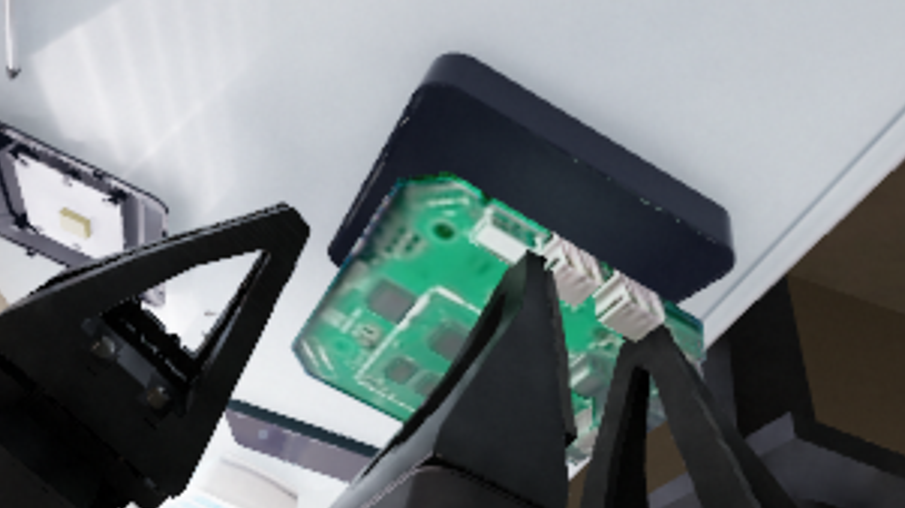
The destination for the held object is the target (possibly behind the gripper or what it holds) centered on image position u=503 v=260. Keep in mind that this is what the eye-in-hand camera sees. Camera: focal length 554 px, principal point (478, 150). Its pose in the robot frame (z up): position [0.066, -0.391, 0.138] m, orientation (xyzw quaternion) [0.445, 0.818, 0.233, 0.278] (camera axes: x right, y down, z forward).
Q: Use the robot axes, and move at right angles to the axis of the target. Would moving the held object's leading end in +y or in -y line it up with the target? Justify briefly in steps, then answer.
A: Move right ≈ -1.0 mm, along [-0.34, 0.94, 0.00]
Move away from the camera ≈ -7.4 mm, along [0.94, 0.34, 0.00]
y: -1.0 × 0.94 + -7.4 × 0.34 = -3.5 mm
=> -y

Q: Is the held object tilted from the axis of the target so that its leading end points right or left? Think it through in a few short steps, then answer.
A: Leading end at (482, 349)
10 mm back along its center line: (477, 375)
If it were straight, that would be at (474, 378)
The difference has a component of 2.4 px right
At about 3.33 px/mm, that's 2.4 / 3.33 = 0.7 mm
Its back end leans asin(0.7 / 10) = 4° that way, so its leading end points left
=> Left

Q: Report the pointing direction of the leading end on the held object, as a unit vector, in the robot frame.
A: [0.20, -0.01, -0.98]

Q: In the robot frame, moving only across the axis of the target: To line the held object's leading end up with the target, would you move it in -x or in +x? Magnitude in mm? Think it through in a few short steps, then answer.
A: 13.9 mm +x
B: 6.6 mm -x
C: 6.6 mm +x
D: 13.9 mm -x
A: Move right ≈ -1.0 mm, along [-0.34, 0.94, 0.00]
Move away from the camera ≈ -7.4 mm, along [0.94, 0.34, 0.00]
x: -1.0 × -0.34 + -7.4 × 0.94 = -6.6 mm
=> B

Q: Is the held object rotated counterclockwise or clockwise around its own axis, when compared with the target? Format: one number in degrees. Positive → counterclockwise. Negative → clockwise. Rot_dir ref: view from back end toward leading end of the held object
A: -1

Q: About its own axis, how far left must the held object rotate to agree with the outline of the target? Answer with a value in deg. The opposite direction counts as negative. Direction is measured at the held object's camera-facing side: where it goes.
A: +1

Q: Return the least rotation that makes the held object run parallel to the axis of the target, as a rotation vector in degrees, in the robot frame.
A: [0, 11, 0]

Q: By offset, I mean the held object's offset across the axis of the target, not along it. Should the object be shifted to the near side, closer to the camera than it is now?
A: Yes

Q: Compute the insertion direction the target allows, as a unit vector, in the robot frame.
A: [0.00, 0.00, -1.00]

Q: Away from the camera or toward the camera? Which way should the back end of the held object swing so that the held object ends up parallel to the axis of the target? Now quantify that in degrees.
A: 11° away

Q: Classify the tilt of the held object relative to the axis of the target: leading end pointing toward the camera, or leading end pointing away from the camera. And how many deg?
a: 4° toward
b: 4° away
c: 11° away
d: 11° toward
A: c
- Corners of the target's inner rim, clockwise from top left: (429, 74), (745, 260), (551, 378), (324, 260)
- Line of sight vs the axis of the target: 52°
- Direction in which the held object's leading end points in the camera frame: [0.15, -0.50, 0.85]
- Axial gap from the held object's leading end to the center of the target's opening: 30.3 mm
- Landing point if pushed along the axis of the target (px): (503, 273)
